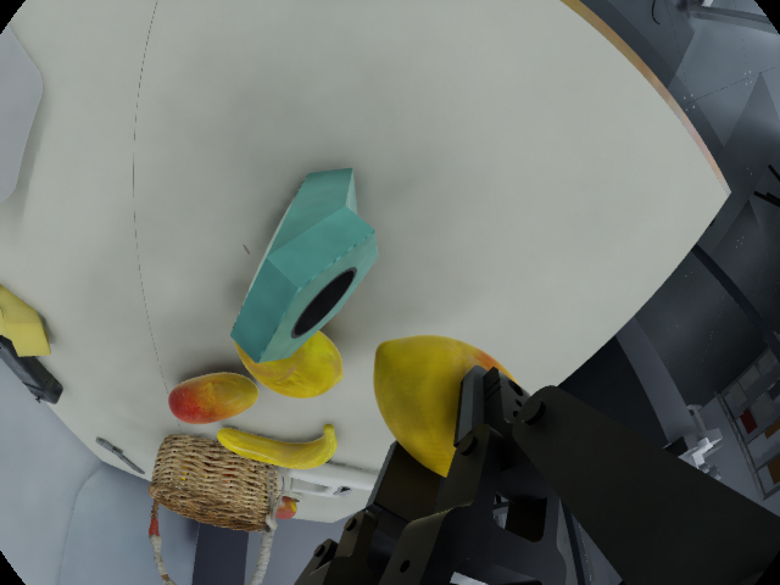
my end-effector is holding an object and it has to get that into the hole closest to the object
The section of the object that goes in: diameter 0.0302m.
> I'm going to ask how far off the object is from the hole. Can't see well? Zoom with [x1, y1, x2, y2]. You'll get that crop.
[220, 150, 520, 450]
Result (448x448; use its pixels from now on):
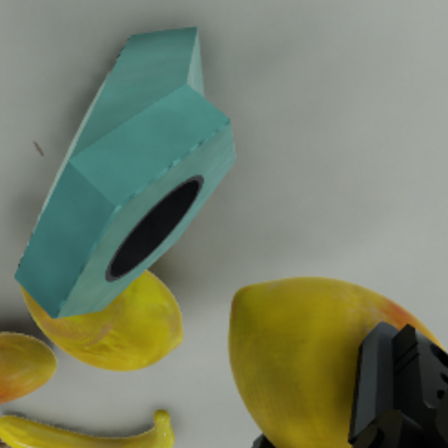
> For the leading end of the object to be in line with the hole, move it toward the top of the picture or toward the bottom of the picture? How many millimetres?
down, 2.2 mm
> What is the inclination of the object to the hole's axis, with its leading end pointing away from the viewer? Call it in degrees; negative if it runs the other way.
8.7
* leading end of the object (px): (236, 291)
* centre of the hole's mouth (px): (155, 229)
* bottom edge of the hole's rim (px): (113, 277)
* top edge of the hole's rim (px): (199, 182)
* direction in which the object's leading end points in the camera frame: [-0.75, -0.62, 0.24]
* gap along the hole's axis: 28.3 mm
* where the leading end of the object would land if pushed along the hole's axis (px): (160, 223)
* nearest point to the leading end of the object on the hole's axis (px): (231, 298)
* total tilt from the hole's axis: 8.7°
